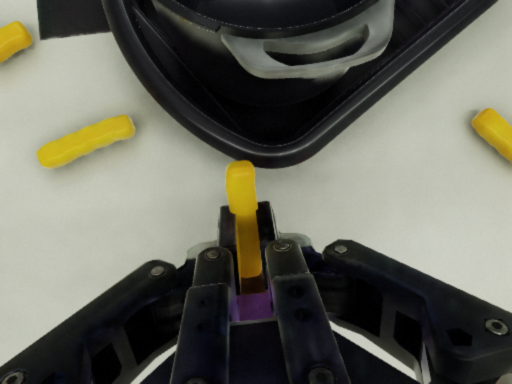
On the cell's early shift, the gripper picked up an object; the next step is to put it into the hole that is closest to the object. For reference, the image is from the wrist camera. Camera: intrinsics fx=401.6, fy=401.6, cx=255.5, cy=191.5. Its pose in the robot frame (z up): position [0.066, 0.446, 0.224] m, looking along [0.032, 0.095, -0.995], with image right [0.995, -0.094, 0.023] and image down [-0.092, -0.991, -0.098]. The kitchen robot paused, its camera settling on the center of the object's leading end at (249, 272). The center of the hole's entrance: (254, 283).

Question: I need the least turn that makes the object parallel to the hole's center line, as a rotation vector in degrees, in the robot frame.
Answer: [0, 0, 0]
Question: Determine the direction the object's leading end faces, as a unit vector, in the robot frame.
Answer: [0.00, -0.86, -0.50]
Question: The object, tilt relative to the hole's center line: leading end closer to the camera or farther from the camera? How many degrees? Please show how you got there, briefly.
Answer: If it were straight, the object would be seen about 54° from end-on
It's seen about 54° from end-on
Its back end leans 54 - 54 = 0°
So: 0°
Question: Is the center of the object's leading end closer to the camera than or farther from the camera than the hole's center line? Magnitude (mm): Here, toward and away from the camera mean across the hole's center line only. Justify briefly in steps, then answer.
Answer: Leading end at (249, 272), hole at (254, 283)
Gap along the axis ≈ 2.8 mm
Pushed straight in, it lands at (250, 277)
Its miss has a component of 5.8 px farther from the camera
Scale that way ≈ 1.34 px/mm
Offset = 5.8 / 1.34 = 4.3 mm
So: Farther, 4.3 mm
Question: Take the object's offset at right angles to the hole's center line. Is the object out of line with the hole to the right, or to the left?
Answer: left
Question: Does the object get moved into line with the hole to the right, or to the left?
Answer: right
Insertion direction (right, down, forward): [0.07, 0.91, 0.42]
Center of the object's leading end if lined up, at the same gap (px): (254, 278)
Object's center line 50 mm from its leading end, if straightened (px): (240, 172)
